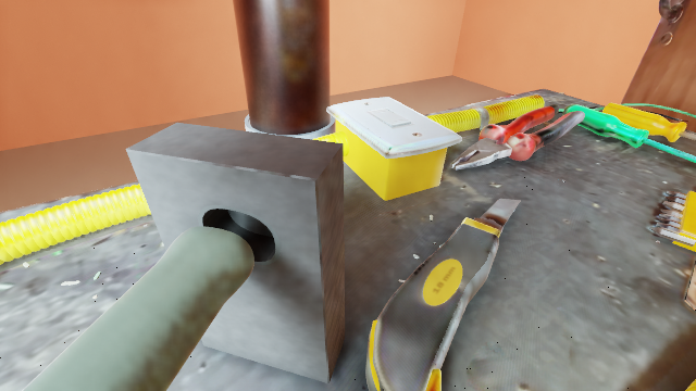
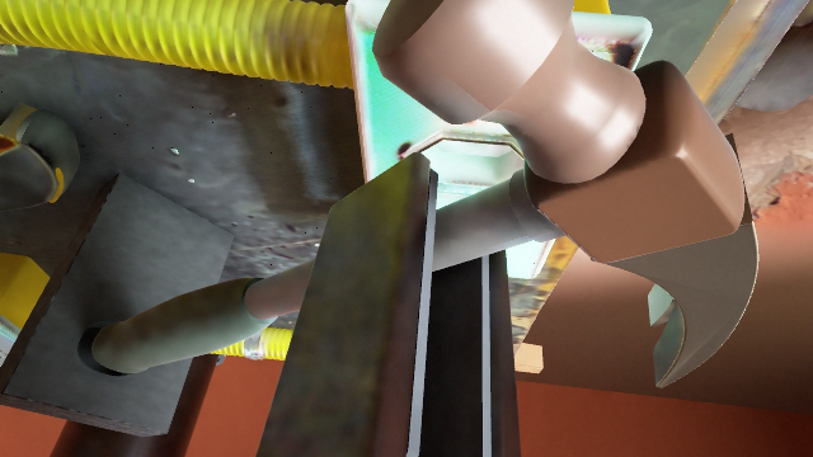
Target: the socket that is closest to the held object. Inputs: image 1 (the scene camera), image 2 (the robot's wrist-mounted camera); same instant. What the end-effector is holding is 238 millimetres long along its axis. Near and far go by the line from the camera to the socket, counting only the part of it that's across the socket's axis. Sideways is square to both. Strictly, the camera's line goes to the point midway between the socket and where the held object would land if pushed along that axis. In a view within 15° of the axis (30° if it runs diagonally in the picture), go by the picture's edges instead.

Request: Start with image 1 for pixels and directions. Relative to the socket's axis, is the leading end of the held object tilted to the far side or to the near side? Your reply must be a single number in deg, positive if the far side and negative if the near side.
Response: 6.9
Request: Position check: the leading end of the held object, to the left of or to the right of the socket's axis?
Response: left
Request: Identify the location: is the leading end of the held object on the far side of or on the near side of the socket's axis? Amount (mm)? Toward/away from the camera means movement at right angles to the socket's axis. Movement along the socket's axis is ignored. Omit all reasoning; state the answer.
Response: 0.4 mm to the near side
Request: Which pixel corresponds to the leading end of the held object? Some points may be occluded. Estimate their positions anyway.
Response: (221, 249)
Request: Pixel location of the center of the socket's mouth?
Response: (238, 236)
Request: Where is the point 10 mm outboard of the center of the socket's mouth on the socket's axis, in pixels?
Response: (222, 254)
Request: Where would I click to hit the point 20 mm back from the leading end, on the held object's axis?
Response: (184, 291)
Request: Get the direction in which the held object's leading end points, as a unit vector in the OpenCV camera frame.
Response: [0.20, -0.47, 0.86]
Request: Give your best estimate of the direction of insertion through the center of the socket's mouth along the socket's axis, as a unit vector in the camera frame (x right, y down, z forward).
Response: [0.29, -0.53, 0.80]
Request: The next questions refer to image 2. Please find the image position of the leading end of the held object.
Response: (122, 348)
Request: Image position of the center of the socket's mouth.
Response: (113, 348)
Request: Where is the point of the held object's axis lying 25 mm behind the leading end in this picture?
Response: (142, 342)
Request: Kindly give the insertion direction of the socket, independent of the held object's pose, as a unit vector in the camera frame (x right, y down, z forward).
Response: [-0.77, 0.30, 0.57]
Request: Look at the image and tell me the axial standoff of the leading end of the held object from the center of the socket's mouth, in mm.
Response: 8.9
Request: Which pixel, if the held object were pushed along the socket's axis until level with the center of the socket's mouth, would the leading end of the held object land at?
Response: (114, 351)
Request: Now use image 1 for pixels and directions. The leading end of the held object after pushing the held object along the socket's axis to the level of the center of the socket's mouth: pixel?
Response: (235, 233)
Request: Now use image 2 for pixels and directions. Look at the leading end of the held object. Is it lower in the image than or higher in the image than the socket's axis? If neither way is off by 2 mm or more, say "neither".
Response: neither
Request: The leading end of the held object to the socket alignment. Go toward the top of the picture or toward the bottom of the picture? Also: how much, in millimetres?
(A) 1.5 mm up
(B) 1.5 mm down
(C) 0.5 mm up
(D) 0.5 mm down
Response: A
